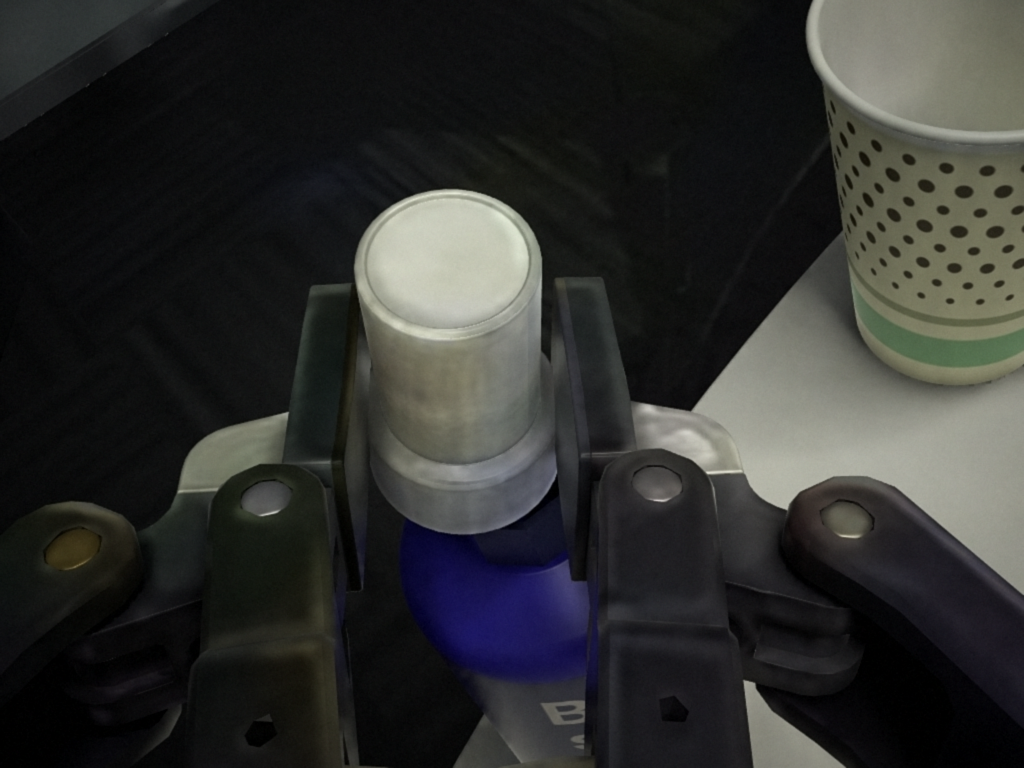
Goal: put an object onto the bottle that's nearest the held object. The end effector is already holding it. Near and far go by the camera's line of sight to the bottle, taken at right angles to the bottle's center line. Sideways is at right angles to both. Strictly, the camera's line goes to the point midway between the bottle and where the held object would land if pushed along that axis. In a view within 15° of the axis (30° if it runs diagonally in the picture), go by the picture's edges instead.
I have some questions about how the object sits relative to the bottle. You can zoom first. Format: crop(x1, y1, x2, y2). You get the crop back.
crop(180, 80, 680, 580)
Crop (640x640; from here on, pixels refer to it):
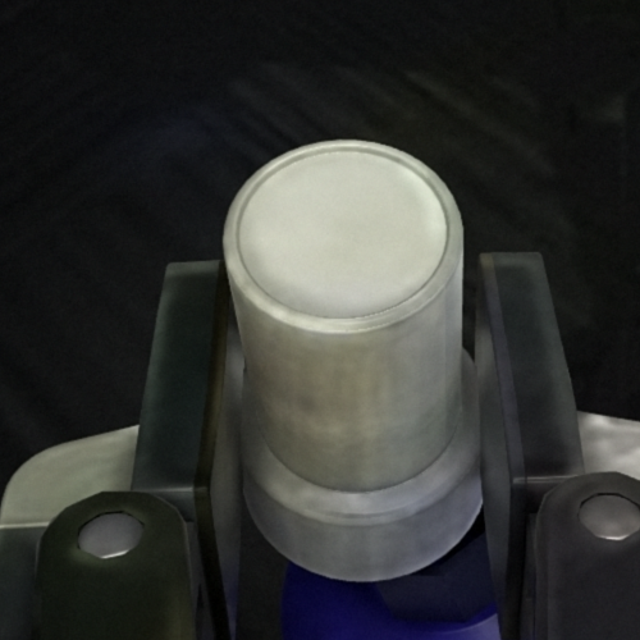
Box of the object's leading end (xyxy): [243, 366, 487, 582]
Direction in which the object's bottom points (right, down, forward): [0.00, 0.51, 0.86]
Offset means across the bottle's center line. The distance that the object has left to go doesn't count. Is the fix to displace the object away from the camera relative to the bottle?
No
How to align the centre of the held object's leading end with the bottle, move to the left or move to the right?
Right
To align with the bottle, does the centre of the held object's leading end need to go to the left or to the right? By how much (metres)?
Right, 0.0047 m
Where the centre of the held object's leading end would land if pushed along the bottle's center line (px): (378, 496)
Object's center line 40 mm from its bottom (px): (348, 273)
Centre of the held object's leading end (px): (365, 469)
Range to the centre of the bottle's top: 16.6 cm
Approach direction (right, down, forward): [0.24, 0.59, 0.77]
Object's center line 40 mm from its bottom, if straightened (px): (250, 242)
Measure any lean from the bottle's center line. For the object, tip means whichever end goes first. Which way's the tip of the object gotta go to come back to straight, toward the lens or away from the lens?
Toward
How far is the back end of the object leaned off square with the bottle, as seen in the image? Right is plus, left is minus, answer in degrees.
10°
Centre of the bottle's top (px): (421, 495)
